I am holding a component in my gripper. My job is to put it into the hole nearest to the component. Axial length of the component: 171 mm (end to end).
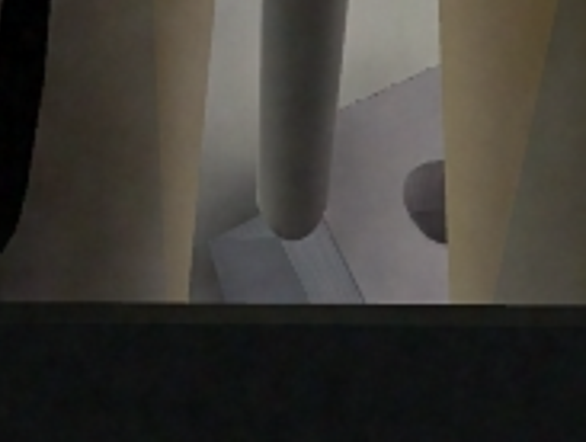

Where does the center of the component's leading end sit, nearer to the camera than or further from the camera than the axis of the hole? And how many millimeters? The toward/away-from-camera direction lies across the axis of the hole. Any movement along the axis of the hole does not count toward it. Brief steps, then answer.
Leading end at (292, 204), hole at (446, 199)
Gap along the axis ≈ 8.2 mm
Pushed straight in, it lands at (292, 229)
Its miss has a component of 49.2 px nearer to the camera
Scale that way ≈ 9.26 px/mm
Offset = 49.2 / 9.26 = 5.3 mm
Final answer: Nearer, 5.3 mm

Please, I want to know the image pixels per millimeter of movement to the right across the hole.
9.4

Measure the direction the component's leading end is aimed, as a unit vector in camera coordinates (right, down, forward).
[-0.10, 0.53, 0.84]

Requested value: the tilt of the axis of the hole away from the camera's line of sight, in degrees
19°

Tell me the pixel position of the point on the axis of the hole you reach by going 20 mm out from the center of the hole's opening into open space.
(461, 133)

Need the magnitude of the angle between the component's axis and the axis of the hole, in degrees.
0°
